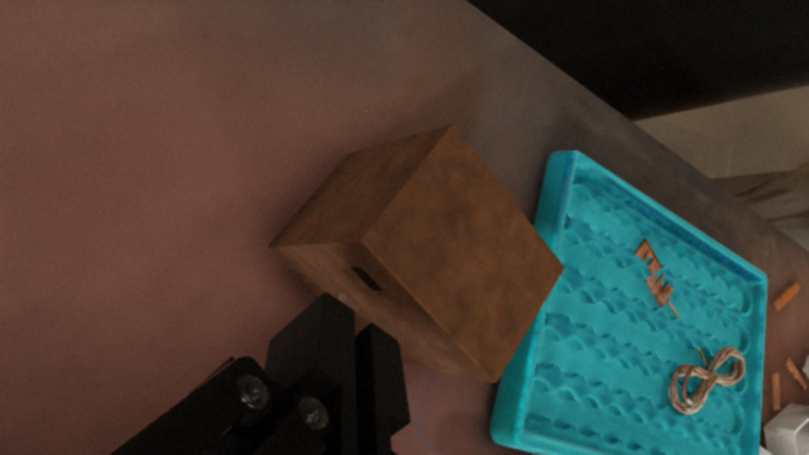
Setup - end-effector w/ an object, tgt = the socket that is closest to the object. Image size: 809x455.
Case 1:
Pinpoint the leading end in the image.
[350, 298]
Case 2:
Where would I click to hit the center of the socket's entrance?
[366, 278]
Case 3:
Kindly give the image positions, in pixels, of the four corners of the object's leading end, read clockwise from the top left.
[340, 293], [343, 292], [360, 304], [357, 304]
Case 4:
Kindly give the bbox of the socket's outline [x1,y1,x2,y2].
[349, 267, 383, 290]
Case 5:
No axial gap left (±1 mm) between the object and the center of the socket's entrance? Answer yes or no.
no
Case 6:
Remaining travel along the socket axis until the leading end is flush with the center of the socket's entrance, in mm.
6.3 mm
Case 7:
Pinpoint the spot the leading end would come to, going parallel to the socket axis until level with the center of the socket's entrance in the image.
[368, 274]
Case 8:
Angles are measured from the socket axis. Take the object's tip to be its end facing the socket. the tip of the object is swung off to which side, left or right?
left
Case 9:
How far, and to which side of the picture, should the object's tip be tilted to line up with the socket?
7.6° to the right
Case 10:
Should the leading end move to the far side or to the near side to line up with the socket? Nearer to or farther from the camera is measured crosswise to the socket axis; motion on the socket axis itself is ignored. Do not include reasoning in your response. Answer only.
far side
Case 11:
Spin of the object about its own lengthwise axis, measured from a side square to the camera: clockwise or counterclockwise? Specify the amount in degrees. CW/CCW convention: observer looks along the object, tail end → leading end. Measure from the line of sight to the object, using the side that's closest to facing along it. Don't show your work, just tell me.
clockwise, 17.2 degrees
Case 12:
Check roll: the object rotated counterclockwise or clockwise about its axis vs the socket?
counterclockwise
